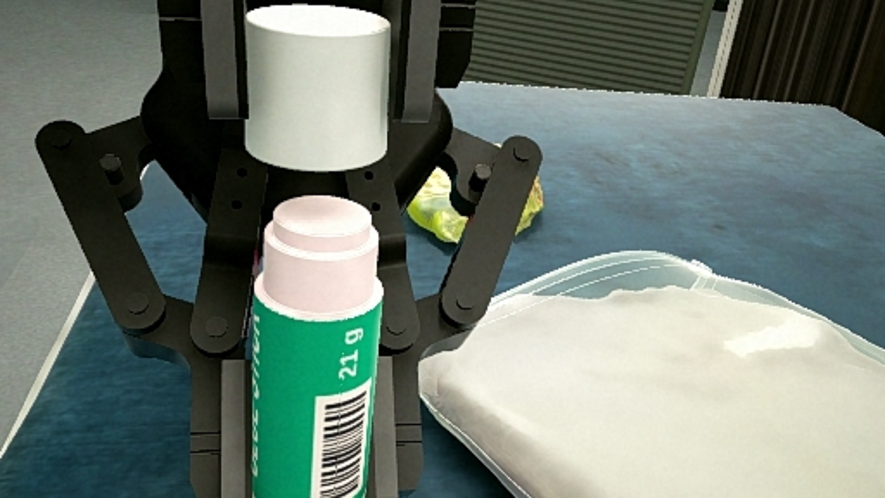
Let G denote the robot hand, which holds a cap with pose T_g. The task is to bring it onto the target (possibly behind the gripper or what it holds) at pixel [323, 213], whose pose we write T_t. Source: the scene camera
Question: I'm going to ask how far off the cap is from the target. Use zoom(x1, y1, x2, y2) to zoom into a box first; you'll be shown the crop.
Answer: zoom(160, 10, 500, 350)
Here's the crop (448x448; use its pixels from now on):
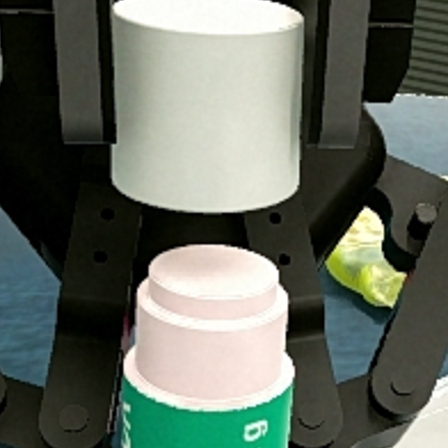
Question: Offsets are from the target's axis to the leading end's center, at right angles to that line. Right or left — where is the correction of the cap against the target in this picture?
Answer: Right
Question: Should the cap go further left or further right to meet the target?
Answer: right
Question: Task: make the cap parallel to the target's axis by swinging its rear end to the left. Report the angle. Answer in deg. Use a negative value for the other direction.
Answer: -1.2
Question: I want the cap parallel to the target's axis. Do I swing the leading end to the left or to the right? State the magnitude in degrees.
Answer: left, 1.2 deg
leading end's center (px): (206, 180)
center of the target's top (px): (214, 268)
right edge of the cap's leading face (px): (298, 183)
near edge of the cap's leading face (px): (204, 214)
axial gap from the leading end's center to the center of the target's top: 13 mm
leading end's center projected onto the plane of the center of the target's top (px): (203, 264)
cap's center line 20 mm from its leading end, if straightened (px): (211, 39)
